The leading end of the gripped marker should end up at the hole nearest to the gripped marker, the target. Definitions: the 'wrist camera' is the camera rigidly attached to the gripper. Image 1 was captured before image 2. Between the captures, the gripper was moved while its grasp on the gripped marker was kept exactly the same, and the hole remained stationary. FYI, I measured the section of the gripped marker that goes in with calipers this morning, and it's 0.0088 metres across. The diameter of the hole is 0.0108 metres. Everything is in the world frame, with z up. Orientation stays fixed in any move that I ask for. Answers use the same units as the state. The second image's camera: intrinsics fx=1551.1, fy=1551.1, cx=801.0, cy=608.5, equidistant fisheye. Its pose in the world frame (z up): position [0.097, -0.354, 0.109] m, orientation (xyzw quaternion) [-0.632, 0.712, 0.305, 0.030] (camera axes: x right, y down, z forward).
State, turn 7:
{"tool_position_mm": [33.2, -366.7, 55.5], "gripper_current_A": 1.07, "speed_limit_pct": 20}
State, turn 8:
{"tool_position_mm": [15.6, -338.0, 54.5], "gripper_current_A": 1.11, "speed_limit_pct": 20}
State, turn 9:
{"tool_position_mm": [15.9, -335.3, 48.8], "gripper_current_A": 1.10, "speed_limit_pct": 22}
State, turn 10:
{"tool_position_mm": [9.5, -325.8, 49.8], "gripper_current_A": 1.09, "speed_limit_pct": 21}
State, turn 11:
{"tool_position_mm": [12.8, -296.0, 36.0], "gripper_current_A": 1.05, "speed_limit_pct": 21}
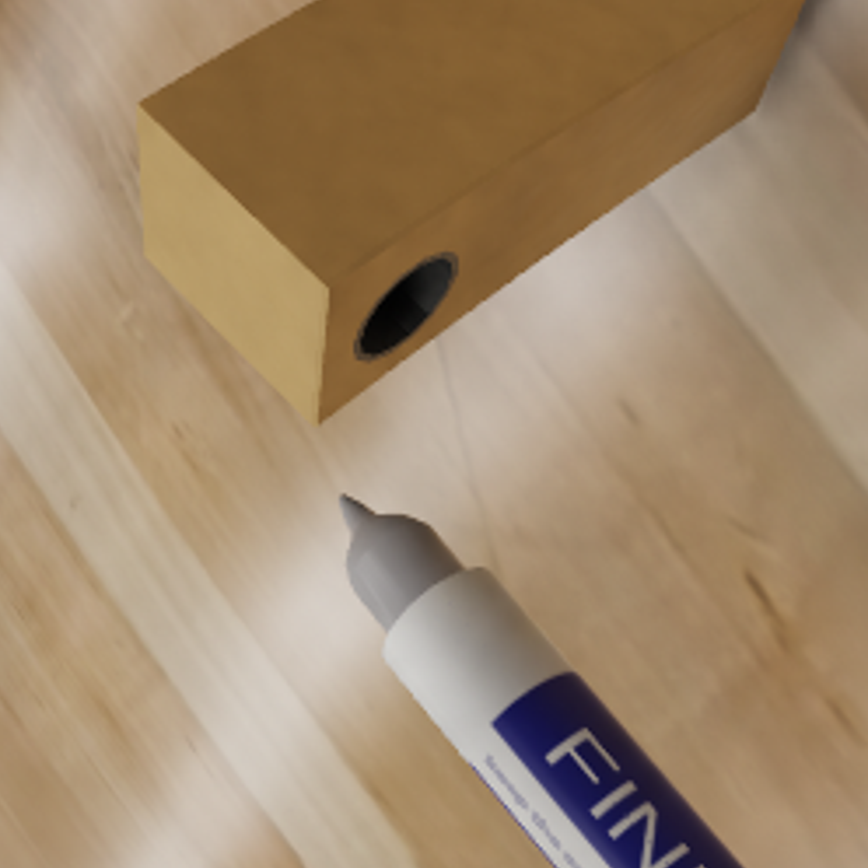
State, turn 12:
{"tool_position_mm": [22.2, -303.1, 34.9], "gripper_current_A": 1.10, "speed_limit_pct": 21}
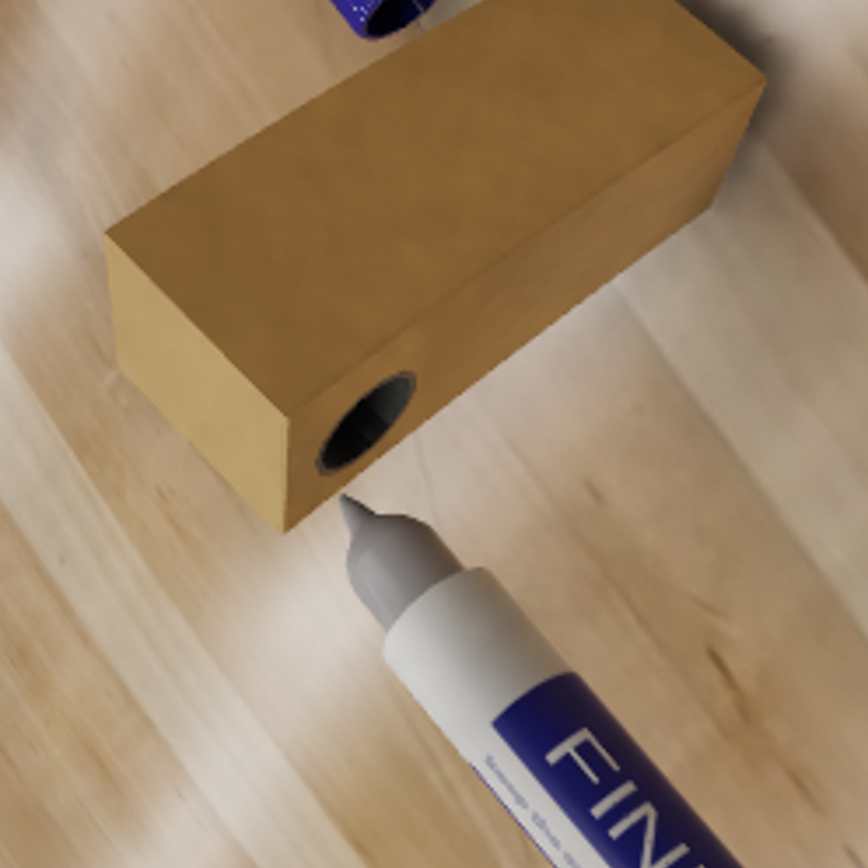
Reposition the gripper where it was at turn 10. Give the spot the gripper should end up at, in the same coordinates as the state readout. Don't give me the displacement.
[9.5, -325.8, 49.8]
